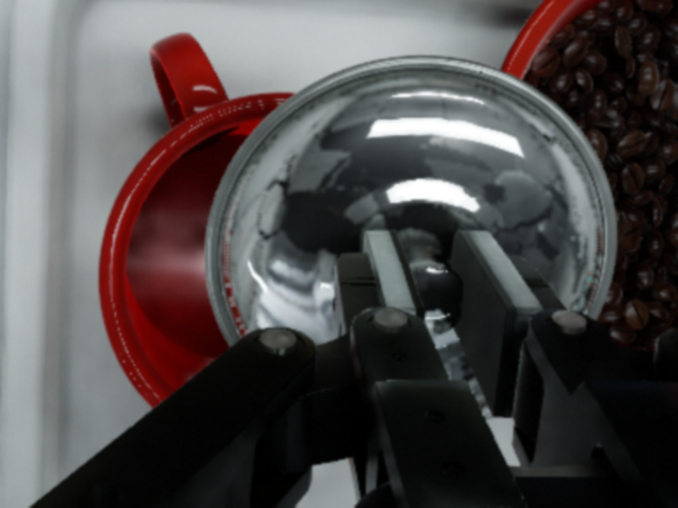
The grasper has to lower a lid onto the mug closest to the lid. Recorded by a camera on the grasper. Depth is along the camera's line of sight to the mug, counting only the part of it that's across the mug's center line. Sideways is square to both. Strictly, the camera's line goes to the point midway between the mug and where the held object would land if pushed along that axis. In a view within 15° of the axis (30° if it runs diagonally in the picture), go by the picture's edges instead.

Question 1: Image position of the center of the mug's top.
(287, 272)
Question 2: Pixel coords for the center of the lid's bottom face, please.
(408, 257)
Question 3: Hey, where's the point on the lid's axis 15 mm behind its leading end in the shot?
(420, 285)
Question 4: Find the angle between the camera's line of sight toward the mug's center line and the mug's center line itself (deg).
14
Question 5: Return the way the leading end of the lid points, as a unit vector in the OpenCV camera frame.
[-0.02, -0.30, 0.96]
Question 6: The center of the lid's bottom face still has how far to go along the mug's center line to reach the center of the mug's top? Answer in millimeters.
Can't tell exactly from nearly end-on: probably 4 to 25 mm. A look from the side would settle it.
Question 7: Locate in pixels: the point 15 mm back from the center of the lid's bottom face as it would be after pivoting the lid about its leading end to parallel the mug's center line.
(434, 264)
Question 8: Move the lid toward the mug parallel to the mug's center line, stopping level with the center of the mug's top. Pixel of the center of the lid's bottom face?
(383, 251)
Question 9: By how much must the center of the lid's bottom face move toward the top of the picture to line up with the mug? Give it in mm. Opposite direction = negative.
-13
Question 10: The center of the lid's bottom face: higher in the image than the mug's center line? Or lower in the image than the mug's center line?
higher
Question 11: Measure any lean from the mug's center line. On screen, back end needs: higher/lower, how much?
Higher, 20°
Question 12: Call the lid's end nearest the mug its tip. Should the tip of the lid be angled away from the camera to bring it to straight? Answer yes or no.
no
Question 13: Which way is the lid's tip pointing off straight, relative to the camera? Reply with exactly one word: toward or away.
away
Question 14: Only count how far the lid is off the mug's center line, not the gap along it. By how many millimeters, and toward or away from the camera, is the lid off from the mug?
22 mm away from the camera.
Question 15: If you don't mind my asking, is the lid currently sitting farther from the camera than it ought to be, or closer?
farther
